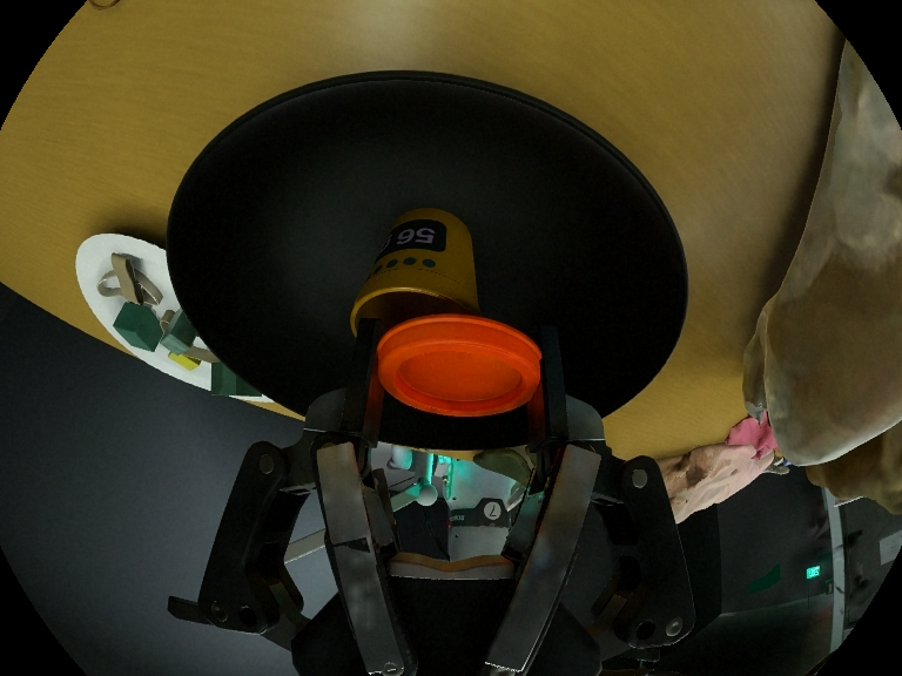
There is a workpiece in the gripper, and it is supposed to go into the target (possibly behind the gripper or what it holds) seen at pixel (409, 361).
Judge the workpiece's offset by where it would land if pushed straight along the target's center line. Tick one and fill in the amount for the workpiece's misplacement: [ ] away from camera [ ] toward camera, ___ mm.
Toward camera, 4.1 mm
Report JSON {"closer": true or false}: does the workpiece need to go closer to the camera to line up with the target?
{"closer": false}
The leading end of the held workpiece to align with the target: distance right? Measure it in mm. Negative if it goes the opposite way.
-16.0
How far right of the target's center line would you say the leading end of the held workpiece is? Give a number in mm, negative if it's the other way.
16.0
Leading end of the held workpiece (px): (459, 363)
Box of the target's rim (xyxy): [169, 79, 680, 442]
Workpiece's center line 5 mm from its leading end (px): (458, 377)
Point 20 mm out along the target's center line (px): (400, 418)
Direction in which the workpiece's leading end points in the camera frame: [0.07, -0.81, 0.58]
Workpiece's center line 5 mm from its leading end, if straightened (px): (458, 377)
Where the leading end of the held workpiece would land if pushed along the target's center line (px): (459, 360)
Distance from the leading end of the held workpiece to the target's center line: 16.5 mm
